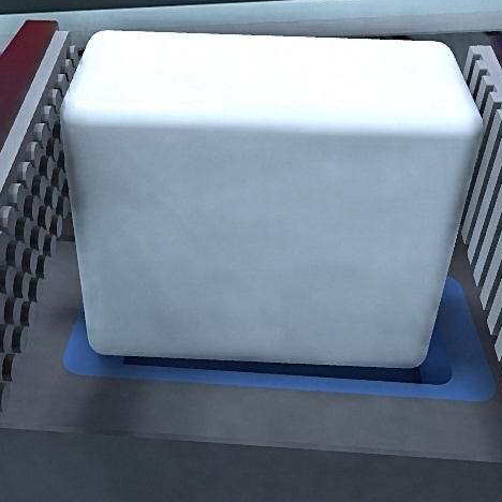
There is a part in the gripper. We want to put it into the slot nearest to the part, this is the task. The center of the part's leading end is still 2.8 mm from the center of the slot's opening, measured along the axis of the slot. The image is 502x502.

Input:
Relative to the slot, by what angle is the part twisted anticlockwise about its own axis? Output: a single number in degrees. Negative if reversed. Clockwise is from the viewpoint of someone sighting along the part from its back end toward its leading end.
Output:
+1.2
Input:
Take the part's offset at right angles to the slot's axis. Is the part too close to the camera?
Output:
Yes.
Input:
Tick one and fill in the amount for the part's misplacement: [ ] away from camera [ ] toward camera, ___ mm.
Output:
Toward camera, 2.4 mm
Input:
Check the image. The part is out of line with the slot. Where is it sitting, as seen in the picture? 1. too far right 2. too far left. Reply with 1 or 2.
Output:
2
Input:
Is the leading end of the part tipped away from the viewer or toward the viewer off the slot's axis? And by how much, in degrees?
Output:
away, 6.3°
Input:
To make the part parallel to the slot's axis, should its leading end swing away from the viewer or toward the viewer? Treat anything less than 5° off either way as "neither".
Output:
toward
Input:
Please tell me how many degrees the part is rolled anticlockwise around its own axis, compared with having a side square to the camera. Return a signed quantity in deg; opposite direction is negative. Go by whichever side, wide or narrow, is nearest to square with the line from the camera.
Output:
+1.9
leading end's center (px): (256, 313)
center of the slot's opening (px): (276, 319)
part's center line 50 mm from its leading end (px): (270, 70)
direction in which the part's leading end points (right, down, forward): [-0.02, 0.81, 0.58]
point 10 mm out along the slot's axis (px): (280, 276)
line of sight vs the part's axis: 44.2°
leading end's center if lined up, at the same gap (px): (277, 307)
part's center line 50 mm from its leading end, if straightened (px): (272, 55)
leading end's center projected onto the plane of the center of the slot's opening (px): (255, 325)
